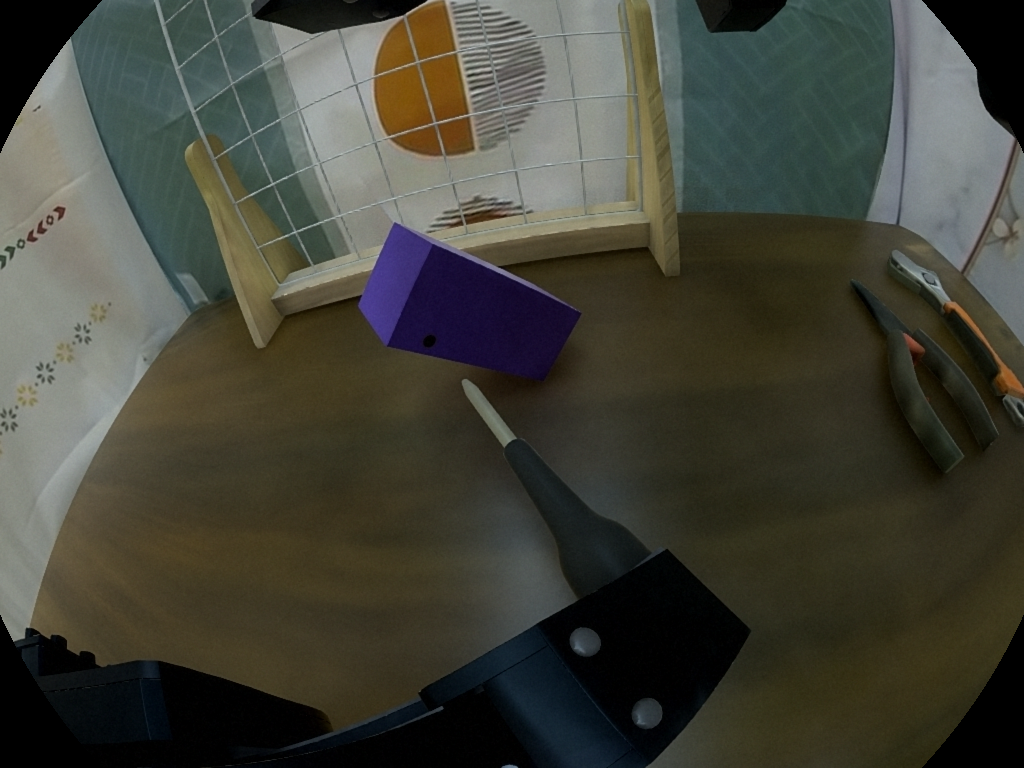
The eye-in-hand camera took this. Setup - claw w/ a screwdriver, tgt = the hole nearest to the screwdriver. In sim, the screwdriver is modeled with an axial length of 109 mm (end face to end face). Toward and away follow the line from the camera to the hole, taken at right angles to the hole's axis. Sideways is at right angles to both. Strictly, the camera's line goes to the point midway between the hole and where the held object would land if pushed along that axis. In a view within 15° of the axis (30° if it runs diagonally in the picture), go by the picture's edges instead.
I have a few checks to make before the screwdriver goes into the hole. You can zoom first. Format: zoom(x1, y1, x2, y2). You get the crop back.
zoom(370, 300, 530, 460)
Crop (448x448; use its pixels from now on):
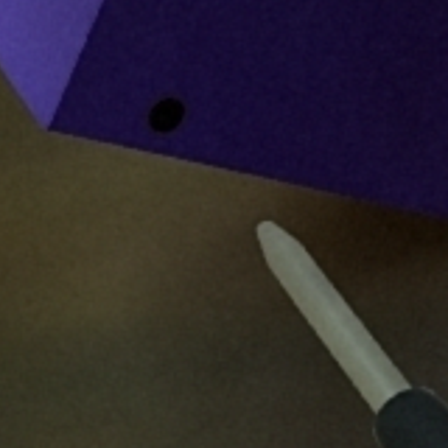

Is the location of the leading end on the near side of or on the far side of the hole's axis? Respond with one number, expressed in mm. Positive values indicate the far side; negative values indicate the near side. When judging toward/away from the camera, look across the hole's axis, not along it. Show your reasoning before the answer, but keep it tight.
Leading end at (265, 228), hole at (166, 115)
Gap along the axis ≈ 28.4 mm
Pushed straight in, it lands at (171, 127)
Its miss has a component of 11.6 px to the far side
Scale that way ≈ 5.44 px/mm
Offset = 11.6 / 5.44 = 2.1 mm
Answer: 2.1

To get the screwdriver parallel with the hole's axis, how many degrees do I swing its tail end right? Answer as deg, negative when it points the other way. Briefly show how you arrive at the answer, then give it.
Leading end at (265, 228)
30 mm back along its center line: (381, 383)
If it were straight, that would be at (399, 372)
The difference has a component of 21.6 px left
At about 9.2 px/mm, that's 21.6 / 9.2 = 2.3 mm
Its tail end leans asin(2.3 / 30) = 4° that way, so its leading end points right
Answer: 4

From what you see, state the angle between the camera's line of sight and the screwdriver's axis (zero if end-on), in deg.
44°

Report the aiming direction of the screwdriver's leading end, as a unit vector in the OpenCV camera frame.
[-0.50, -0.56, 0.66]
